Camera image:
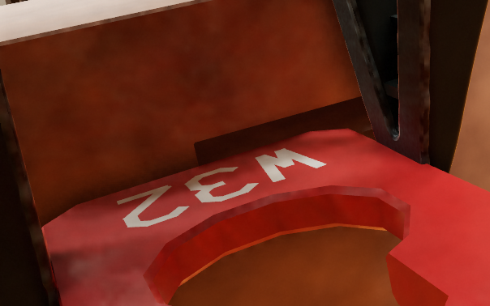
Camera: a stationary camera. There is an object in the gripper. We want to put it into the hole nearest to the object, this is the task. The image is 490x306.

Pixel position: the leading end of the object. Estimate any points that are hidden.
(204, 182)

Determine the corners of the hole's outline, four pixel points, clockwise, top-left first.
(193, 142), (454, 70), (458, 103), (201, 179)

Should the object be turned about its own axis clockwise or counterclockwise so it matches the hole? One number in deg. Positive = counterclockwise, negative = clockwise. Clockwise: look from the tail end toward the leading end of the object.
1

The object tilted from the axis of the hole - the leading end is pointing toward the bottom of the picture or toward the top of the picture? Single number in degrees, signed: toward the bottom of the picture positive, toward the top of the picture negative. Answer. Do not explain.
7

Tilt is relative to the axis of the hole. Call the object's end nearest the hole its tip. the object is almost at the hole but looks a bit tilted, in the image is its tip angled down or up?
its tip is angled down.

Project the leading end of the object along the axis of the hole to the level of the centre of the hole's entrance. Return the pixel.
(198, 168)

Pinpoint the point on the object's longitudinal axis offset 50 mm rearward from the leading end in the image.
(299, 275)

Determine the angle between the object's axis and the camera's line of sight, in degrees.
20 degrees

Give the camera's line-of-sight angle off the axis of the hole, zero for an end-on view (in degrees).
26 degrees

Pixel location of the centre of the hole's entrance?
(335, 121)

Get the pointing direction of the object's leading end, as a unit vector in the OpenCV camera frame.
[-0.48, -0.09, 0.87]

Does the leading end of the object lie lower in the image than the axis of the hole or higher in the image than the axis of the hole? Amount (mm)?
Lower, 6 mm

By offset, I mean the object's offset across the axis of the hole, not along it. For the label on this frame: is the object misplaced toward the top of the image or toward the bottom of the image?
Bottom

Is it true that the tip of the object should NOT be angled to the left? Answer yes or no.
yes

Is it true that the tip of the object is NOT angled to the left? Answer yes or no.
no
